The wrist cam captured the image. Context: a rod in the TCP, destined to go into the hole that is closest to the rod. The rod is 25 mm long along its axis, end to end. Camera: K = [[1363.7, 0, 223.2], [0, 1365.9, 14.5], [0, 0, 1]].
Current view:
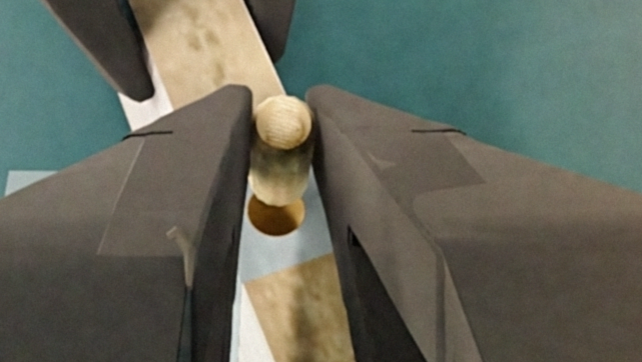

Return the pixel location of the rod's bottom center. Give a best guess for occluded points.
x=278, y=180
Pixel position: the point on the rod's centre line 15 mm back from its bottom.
x=281, y=147
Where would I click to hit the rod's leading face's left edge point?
x=249, y=178
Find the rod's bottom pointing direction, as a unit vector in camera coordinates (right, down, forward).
[0.01, 0.38, 0.92]
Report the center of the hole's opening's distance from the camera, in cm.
18.9 cm
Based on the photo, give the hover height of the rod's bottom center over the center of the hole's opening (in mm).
5.3
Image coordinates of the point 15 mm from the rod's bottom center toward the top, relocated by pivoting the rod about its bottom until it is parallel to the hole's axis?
x=281, y=124
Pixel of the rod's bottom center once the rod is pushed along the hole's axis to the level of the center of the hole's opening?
x=277, y=197
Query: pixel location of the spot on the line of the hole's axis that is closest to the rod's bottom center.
x=276, y=192
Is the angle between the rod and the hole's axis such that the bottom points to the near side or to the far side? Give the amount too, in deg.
12 degrees to the far side
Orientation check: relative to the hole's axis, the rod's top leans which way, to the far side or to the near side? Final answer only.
Near side
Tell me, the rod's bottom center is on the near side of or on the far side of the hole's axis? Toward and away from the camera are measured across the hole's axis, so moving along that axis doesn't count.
Far side
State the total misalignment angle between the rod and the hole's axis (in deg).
12
